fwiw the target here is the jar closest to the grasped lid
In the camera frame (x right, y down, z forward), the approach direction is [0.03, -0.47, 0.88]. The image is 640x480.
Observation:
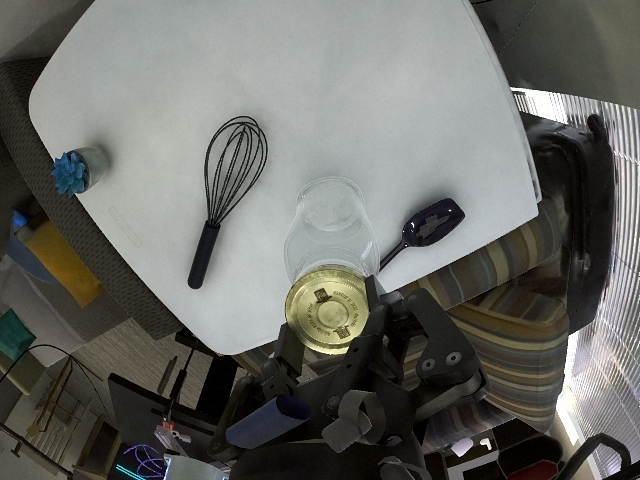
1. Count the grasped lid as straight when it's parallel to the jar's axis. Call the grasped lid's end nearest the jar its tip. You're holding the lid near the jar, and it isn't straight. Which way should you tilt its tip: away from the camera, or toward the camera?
toward
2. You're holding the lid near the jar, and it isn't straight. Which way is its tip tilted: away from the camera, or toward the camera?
away
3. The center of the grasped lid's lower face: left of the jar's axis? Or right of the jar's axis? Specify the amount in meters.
Right, 0.0006 m
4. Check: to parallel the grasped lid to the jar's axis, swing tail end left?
No
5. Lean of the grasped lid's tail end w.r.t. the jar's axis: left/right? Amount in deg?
Left, 7 deg
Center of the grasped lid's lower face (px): (333, 308)
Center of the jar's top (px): (332, 291)
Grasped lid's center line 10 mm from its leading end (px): (331, 314)
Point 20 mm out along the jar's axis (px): (332, 309)
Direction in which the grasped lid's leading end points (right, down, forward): [0.15, -0.22, 0.96]
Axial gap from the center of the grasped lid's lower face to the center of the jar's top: 0.0185 m
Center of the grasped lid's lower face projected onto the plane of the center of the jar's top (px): (333, 292)
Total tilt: 17 deg
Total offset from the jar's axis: 0.0006 m
